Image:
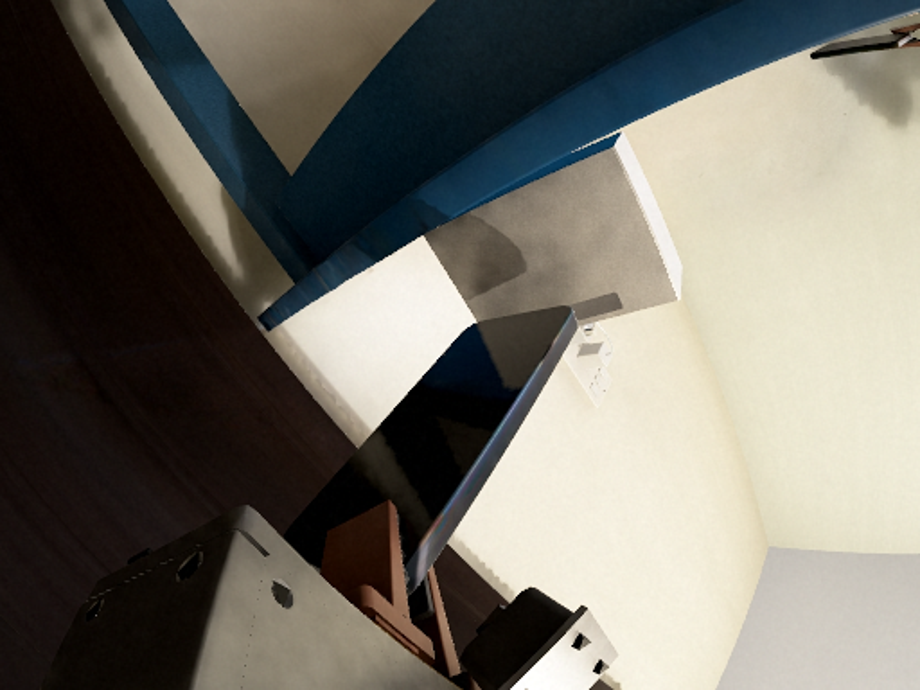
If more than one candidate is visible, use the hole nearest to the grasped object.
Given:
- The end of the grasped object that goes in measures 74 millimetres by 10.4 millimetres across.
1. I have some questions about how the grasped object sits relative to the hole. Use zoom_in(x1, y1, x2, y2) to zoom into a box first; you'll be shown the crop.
zoom_in(390, 200, 740, 550)
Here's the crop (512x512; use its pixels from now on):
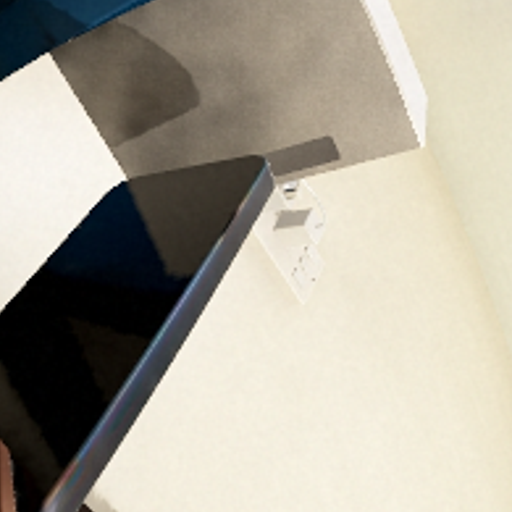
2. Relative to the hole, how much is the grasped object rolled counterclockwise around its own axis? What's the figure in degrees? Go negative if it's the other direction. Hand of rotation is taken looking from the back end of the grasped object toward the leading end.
-3
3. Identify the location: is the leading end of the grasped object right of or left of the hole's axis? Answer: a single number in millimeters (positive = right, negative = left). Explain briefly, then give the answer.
Leading end at (194, 176), hole at (250, 171)
Gap along the axis ≈ 13.7 mm
Pushed straight in, it lands at (205, 158)
Its miss has a component of 45.5 px left
Scale that way ≈ 2.51 px/mm
Offset = 45.5 / 2.51 = 18.1 mm
Answer: -18.1
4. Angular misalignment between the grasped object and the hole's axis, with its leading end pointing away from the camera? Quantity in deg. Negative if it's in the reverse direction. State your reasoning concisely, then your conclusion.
If it were straight, the grasped object would be seen about 39° from end-on
It's seen about 42° from end-on
Its back end leans 42 - 39 = 3° away from the camera, so its leading end points towards the camera
Answer: -3
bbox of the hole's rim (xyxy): [167, 134, 341, 202]
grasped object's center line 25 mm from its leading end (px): (166, 214)
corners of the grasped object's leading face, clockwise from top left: (126, 177), (260, 152), (271, 176), (137, 198)
